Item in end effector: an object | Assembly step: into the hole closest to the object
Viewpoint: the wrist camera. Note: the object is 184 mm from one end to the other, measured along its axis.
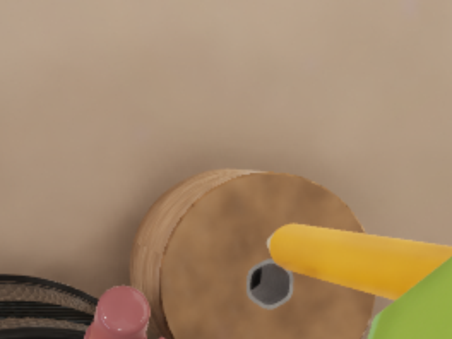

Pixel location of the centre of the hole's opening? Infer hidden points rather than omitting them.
(270, 284)
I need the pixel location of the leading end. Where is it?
(267, 241)
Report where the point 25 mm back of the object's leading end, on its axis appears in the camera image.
(301, 249)
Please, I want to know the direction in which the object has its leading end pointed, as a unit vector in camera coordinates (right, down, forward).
[-0.20, -0.04, 0.98]
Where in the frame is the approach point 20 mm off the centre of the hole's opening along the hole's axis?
(294, 293)
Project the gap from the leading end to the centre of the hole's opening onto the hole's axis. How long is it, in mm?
Unclear when looking along the axis: probably 16 to 47 mm. A look from the side would help.
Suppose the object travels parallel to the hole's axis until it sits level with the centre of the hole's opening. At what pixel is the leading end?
(228, 231)
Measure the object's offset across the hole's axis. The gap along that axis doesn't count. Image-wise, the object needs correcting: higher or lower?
Lower
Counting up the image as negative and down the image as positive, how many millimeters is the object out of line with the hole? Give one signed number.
-10.4 mm
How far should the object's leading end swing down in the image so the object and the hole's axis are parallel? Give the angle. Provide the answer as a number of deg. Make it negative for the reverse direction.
-1
